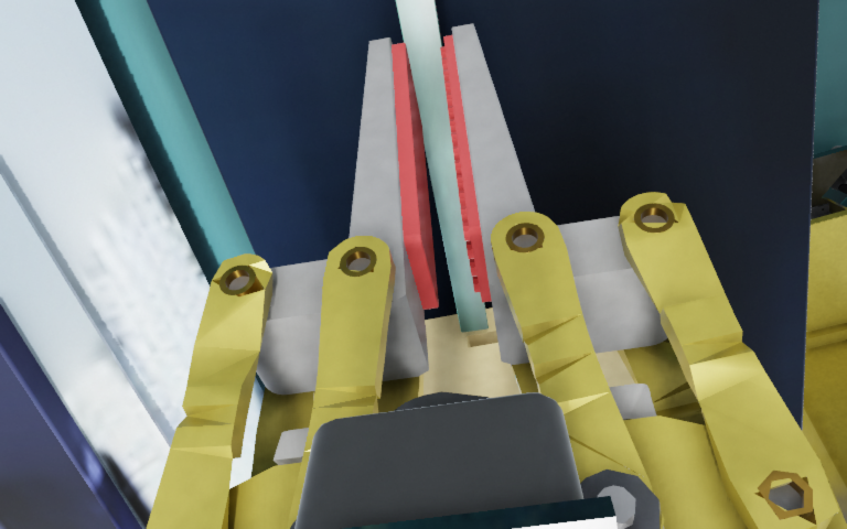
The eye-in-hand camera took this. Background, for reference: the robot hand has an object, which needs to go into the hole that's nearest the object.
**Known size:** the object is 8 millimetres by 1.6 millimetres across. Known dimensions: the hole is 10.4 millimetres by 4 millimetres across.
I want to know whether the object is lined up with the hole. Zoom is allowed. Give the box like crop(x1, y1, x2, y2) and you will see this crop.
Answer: crop(420, 240, 540, 360)
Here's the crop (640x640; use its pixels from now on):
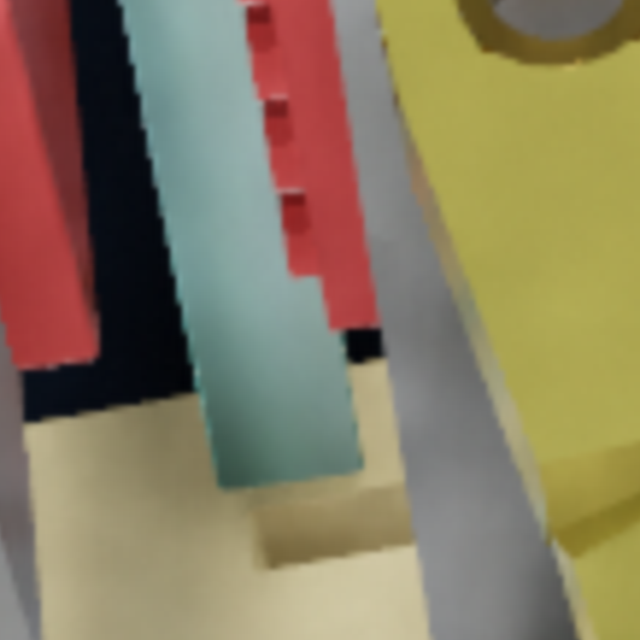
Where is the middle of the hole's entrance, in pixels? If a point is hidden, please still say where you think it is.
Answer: (345, 524)
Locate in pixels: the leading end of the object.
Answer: (290, 473)
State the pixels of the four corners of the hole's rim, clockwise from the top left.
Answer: (246, 510), (436, 476), (446, 539), (254, 573)
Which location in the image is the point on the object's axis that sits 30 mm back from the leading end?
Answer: (213, 46)
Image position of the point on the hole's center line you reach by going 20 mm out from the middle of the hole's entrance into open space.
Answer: (279, 315)
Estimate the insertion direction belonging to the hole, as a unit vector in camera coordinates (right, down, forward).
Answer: [0.23, 0.60, 0.77]
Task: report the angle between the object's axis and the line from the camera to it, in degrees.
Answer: 45°
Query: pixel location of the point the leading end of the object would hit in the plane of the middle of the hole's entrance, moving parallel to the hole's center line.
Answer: (294, 485)
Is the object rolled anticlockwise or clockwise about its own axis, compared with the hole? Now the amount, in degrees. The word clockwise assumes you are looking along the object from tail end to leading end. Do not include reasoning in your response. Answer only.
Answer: 0°
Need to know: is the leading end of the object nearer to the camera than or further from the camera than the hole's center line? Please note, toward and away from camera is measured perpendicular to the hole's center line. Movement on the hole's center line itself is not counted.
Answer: further
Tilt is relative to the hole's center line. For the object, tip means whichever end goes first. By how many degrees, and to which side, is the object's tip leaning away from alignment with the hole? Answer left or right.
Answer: 6 degrees, left
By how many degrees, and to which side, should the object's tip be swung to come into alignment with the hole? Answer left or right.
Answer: 6 degrees, right
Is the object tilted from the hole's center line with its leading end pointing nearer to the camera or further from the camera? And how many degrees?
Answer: nearer, 11°
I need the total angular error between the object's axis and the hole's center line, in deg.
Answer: 13°
